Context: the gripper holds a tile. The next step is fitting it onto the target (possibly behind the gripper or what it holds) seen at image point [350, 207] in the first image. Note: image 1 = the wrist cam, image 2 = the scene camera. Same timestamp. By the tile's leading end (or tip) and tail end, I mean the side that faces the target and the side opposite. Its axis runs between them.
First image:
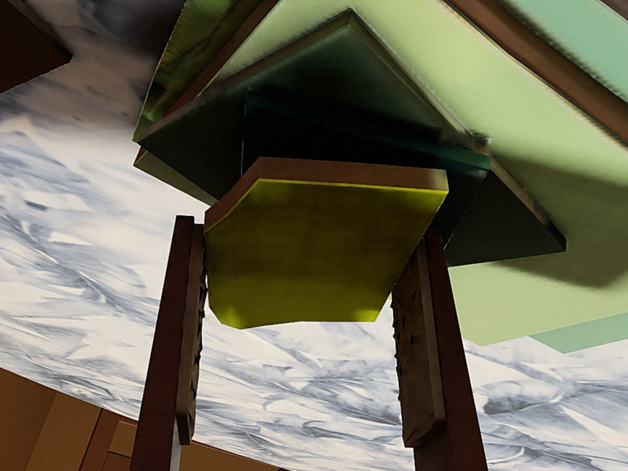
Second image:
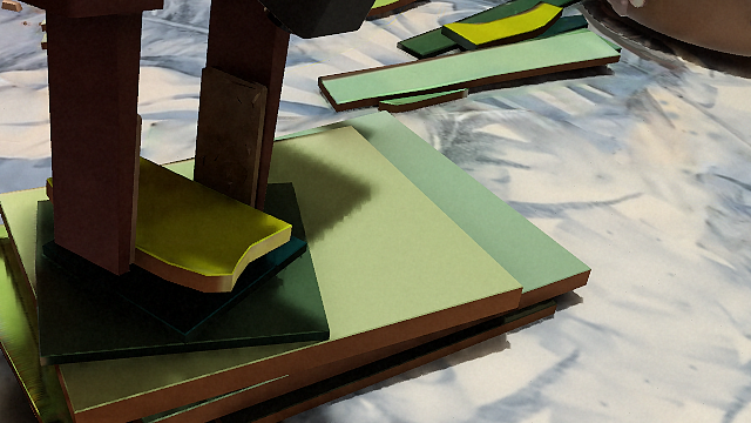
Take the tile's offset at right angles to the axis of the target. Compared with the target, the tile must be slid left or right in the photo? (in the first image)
Right

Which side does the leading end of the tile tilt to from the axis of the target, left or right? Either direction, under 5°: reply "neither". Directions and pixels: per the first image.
Left

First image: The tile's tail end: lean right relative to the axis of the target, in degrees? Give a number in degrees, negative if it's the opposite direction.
+13

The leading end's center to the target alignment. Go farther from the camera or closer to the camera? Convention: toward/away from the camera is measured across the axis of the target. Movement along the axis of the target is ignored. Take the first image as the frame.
Closer

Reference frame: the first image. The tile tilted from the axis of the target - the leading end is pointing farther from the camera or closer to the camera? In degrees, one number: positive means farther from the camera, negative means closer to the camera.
+3

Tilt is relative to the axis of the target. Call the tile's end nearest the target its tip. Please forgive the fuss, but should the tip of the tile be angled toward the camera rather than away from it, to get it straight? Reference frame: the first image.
Yes
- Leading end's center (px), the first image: (304, 253)
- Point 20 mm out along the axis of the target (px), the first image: (332, 287)
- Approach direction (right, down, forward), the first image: [0.22, -0.87, 0.45]
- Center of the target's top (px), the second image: (177, 243)
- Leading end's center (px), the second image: (166, 227)
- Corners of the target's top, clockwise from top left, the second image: (40, 245), (171, 170), (307, 242), (184, 336)
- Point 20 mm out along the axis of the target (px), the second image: (175, 187)
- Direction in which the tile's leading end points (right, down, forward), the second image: [-0.17, 0.90, 0.39]
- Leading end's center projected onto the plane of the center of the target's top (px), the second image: (167, 261)
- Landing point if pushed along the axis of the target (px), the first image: (316, 206)
